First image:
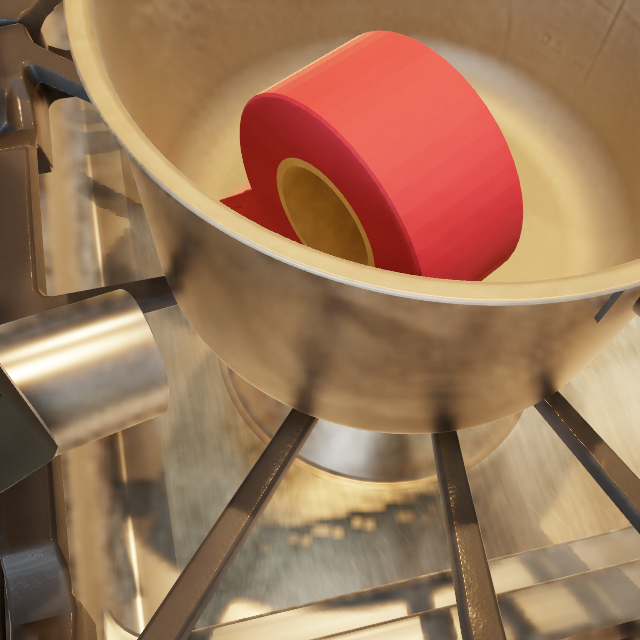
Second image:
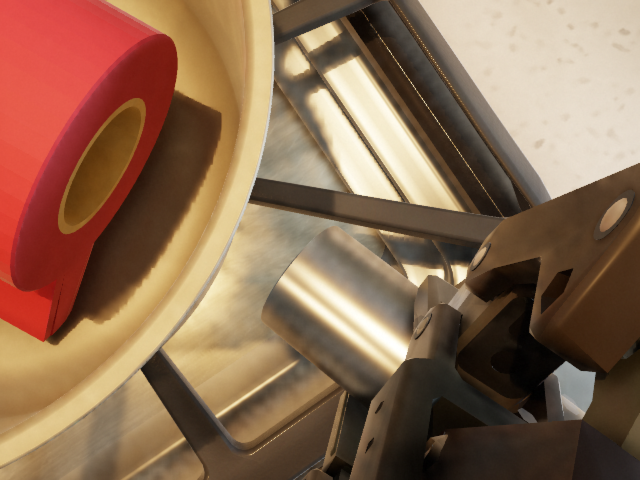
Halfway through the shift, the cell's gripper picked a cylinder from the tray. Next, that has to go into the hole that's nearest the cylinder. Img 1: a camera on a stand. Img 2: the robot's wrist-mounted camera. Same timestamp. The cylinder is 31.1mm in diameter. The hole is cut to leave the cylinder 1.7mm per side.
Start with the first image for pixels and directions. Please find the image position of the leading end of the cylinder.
(141, 351)
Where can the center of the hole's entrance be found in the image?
(323, 225)
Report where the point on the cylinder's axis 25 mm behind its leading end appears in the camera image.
(34, 388)
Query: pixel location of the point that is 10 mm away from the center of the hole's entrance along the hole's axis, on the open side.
(294, 245)
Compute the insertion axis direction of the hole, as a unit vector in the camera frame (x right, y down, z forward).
[0.76, -0.56, 0.33]
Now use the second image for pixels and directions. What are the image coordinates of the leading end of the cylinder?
(300, 274)
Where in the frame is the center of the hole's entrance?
(104, 166)
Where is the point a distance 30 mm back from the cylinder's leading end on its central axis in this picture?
(393, 347)
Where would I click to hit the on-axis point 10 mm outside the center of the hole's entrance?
(138, 186)
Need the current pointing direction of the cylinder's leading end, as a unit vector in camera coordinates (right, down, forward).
[-0.77, -0.59, 0.24]
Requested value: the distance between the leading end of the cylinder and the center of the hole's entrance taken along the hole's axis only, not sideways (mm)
57.0 mm
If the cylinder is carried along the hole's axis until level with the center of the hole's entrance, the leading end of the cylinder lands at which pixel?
(105, 165)
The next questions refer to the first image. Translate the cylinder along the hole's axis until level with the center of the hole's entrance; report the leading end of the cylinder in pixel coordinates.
(324, 227)
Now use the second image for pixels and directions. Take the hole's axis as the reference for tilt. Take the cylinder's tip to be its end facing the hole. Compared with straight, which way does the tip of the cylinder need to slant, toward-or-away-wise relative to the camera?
Toward the camera
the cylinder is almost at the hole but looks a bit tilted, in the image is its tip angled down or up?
its tip is angled up.
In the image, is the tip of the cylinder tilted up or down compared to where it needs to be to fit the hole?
up
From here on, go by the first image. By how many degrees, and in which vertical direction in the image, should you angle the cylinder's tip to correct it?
15° up
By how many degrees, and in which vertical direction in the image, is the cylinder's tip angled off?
15° down
